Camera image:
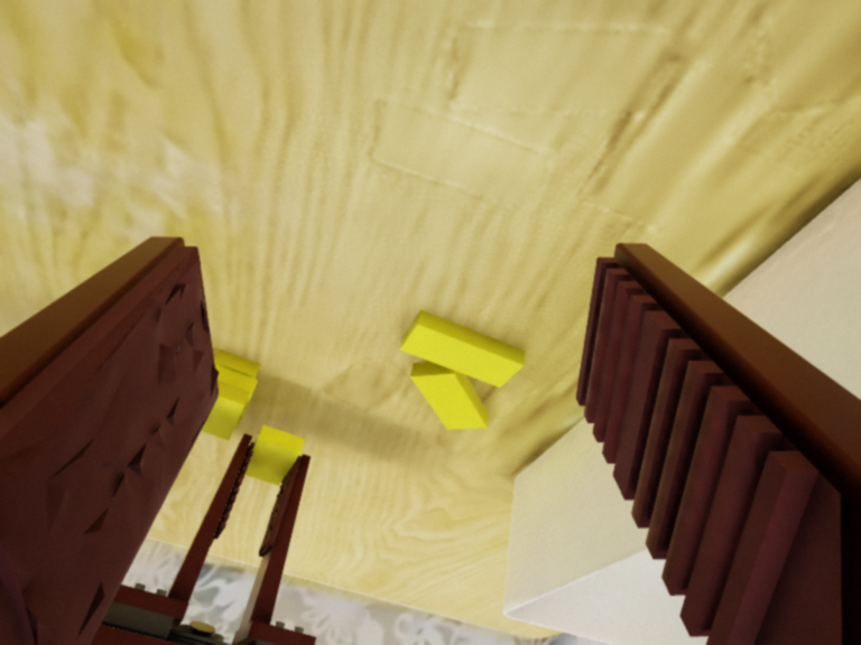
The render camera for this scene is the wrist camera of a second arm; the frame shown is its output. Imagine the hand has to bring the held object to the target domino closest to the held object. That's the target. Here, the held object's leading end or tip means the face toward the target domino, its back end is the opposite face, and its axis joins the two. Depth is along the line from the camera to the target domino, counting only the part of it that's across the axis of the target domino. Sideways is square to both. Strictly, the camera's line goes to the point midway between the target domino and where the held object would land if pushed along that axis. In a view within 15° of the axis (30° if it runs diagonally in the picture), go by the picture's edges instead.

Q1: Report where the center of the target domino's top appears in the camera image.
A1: [215, 417]
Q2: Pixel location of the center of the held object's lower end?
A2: [273, 450]
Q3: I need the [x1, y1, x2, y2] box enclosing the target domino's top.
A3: [188, 389, 245, 441]
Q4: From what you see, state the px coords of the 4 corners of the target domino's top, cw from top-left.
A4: [199, 389], [245, 405], [229, 441], [188, 427]
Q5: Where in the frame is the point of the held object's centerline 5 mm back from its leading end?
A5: [270, 459]
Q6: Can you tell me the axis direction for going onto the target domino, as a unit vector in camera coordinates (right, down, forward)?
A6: [0.17, -0.78, 0.60]
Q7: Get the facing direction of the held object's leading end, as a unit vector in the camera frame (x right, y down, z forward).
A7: [0.16, -0.76, 0.63]
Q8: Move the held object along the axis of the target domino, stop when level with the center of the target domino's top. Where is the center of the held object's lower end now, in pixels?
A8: [276, 442]
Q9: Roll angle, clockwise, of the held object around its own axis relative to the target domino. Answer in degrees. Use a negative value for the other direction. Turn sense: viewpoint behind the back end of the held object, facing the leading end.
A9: -1
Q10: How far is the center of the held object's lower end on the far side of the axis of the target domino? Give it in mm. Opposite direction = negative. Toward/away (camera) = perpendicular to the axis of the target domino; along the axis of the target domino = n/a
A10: 6.4
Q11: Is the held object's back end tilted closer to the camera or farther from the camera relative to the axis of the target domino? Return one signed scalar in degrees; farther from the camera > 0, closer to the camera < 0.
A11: -2
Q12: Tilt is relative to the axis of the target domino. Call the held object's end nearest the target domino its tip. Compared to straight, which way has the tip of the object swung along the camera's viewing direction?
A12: Away from the camera
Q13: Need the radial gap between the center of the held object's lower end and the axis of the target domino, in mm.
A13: 31.6 mm
